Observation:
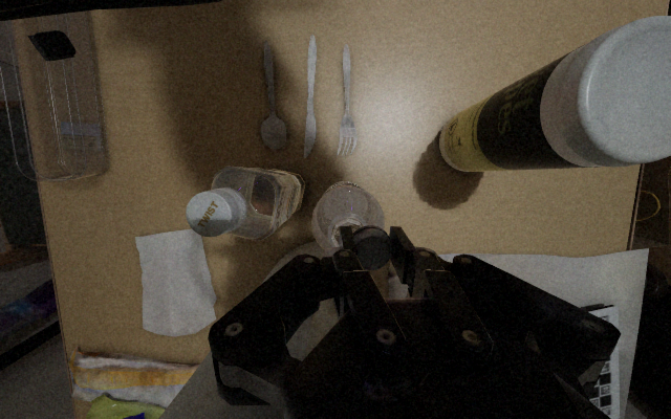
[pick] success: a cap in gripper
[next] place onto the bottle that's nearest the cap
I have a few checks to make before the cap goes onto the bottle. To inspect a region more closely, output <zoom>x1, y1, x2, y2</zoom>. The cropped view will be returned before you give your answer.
<zoom>310, 200, 420, 310</zoom>
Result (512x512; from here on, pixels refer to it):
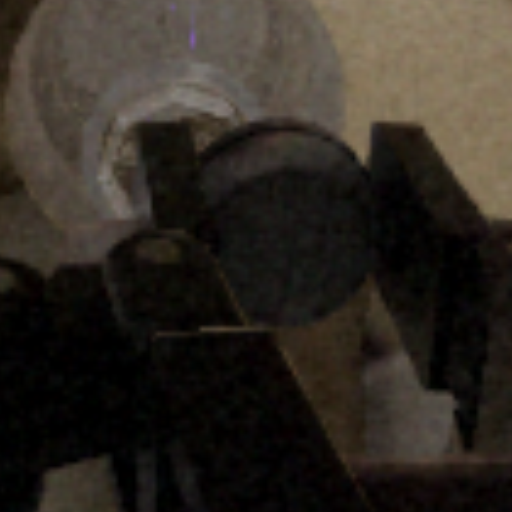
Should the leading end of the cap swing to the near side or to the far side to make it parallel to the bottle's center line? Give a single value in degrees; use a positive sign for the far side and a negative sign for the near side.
+11
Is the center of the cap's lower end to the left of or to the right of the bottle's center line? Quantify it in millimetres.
right, 11.9 mm
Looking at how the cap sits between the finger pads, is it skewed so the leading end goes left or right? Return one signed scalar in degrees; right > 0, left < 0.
0
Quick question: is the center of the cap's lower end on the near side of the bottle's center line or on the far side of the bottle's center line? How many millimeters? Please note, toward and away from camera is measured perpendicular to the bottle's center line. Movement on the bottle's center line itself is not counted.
far side, 8.4 mm
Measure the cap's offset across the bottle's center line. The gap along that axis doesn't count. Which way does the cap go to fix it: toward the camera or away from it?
Toward the camera, 8.4 mm.
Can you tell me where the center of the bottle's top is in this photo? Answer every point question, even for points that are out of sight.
(179, 172)
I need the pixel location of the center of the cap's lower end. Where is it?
(274, 212)
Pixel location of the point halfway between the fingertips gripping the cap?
(271, 183)
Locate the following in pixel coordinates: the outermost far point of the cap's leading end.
(297, 298)
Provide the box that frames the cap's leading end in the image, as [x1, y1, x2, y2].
[175, 118, 373, 302]
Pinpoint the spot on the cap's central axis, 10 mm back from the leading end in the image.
(286, 244)
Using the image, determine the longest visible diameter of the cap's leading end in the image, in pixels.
200 px
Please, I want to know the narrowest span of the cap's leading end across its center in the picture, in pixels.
181 px
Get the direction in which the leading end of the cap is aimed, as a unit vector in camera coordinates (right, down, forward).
[-0.04, -0.31, 0.95]
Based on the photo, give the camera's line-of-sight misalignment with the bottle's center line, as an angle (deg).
14°
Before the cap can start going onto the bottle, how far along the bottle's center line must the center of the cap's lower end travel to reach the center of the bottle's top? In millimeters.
Can't tell exactly when looking along the axis: roughly 1 to 20 mm. A look from the side would settle it.
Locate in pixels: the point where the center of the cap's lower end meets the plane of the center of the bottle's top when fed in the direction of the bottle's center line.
(270, 202)
